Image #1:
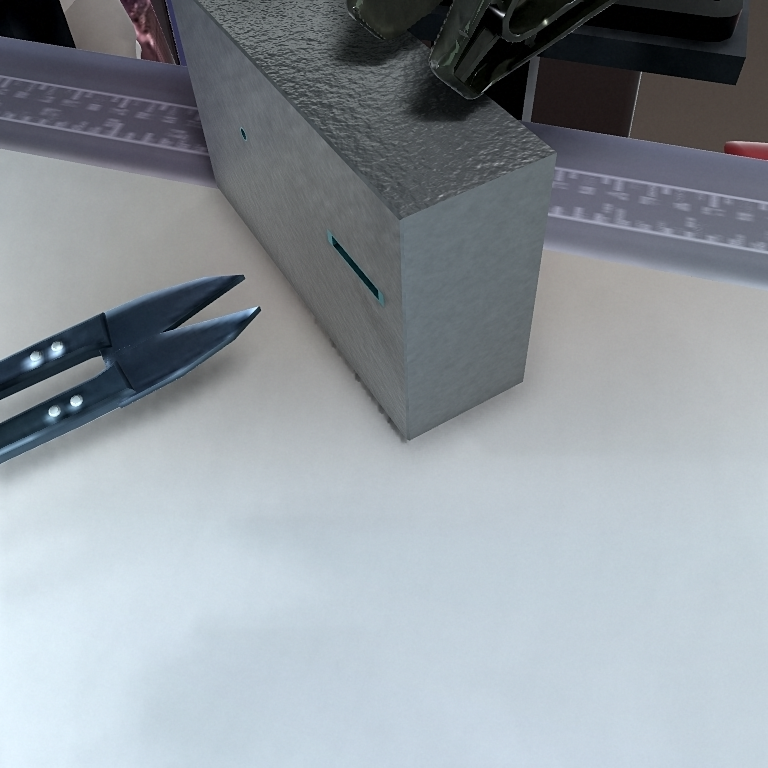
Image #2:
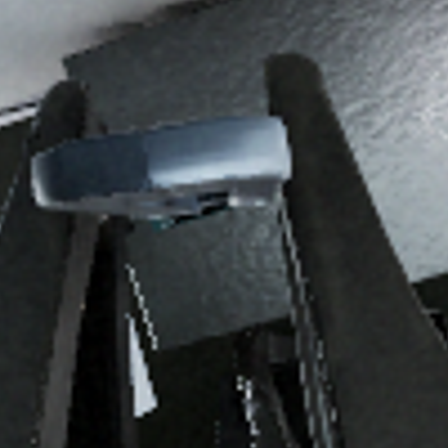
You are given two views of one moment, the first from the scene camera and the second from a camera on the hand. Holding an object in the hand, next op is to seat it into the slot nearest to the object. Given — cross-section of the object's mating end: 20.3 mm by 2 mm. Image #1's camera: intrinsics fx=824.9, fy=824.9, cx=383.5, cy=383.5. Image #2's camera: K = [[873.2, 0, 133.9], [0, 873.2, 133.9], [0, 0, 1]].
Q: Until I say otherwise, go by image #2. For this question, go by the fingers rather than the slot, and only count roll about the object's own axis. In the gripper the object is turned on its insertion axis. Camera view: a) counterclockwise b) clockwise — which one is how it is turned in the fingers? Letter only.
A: a
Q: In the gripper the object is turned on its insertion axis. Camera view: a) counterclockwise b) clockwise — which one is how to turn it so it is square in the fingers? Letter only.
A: b
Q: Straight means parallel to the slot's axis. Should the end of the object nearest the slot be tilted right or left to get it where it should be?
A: right
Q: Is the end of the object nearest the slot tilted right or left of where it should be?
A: left
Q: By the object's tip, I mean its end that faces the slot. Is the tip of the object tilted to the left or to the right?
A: The tip is tilted to the left.
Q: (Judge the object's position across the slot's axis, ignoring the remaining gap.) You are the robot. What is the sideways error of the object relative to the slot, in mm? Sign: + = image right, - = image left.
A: +6.9 mm
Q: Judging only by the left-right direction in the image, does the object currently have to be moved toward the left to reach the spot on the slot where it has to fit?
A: Yes
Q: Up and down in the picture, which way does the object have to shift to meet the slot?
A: Down
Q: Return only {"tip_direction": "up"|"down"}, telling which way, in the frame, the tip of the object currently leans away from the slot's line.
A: {"tip_direction": "down"}
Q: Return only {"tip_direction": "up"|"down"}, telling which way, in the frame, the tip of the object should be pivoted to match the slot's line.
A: {"tip_direction": "up"}
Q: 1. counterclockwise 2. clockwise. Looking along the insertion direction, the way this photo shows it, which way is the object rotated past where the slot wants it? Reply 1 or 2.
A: 2
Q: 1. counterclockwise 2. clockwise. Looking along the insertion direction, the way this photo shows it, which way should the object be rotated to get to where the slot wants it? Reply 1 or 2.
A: 1
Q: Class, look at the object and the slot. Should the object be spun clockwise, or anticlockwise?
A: anticlockwise
